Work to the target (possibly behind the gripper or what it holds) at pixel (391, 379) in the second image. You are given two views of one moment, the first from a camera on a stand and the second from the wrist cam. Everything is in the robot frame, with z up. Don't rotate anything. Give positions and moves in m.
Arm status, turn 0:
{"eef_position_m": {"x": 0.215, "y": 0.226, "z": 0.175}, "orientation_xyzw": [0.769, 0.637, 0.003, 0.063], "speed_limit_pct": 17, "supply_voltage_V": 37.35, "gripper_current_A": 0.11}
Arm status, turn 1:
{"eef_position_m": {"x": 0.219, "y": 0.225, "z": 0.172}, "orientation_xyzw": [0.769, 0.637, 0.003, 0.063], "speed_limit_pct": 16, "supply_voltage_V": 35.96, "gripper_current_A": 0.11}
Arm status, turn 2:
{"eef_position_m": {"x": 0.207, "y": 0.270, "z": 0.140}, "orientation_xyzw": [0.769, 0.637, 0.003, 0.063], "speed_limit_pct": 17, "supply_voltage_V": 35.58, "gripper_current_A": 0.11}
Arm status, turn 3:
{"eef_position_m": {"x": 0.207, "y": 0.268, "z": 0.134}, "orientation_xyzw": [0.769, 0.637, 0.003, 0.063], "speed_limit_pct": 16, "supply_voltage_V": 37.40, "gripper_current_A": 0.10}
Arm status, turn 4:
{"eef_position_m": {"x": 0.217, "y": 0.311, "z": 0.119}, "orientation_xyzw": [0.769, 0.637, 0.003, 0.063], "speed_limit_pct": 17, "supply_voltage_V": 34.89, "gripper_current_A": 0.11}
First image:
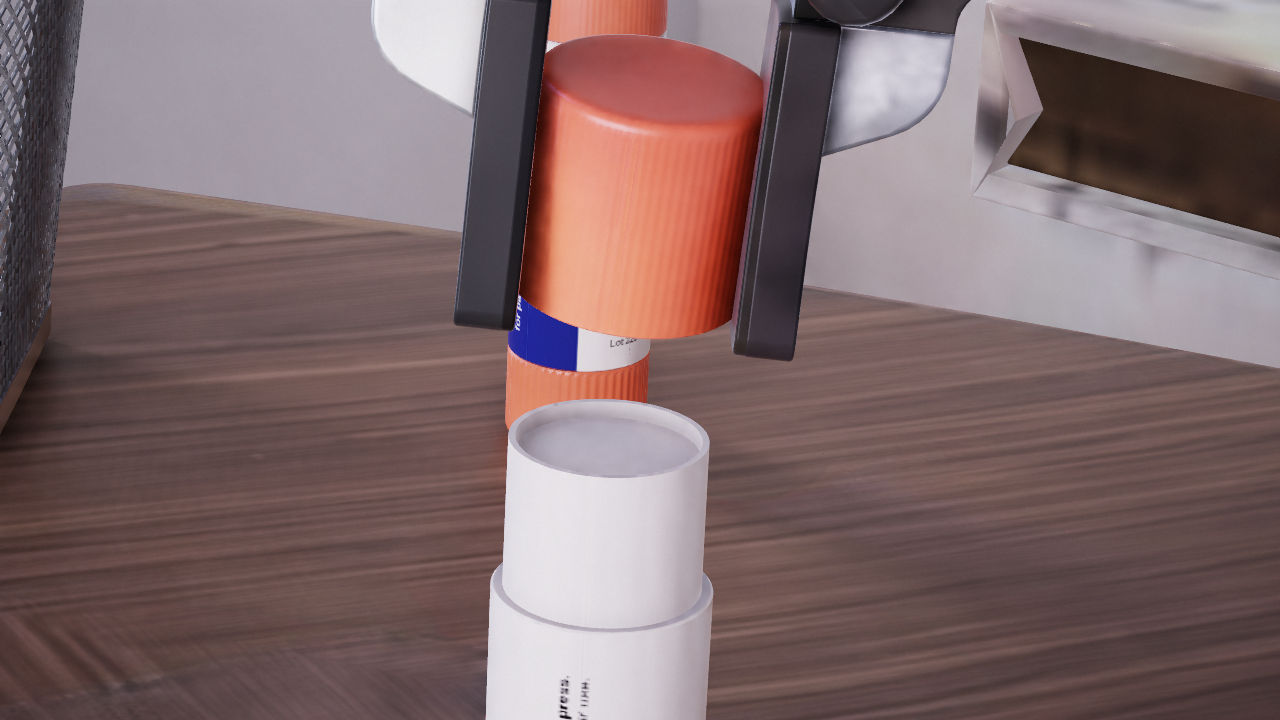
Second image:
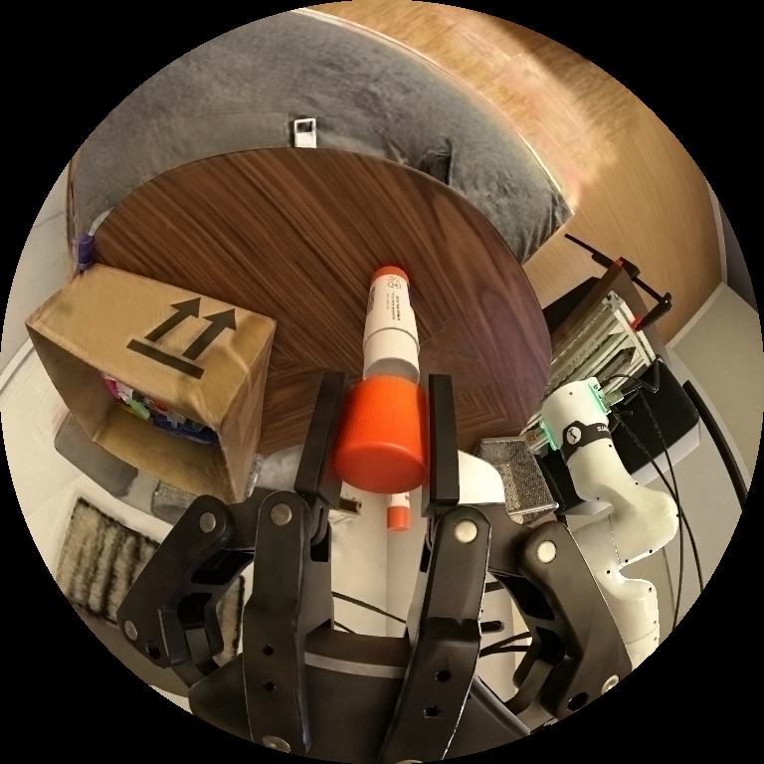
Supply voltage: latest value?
34.89 V
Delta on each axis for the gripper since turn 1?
{"x": -0.002, "y": 0.086, "z": -0.053}
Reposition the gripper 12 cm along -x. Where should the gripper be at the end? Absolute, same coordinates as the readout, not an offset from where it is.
{"x": 0.097, "y": 0.311, "z": 0.119}
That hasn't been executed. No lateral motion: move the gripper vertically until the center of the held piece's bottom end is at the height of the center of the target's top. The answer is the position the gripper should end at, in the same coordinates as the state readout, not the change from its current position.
{"x": 0.217, "y": 0.311, "z": 0.096}
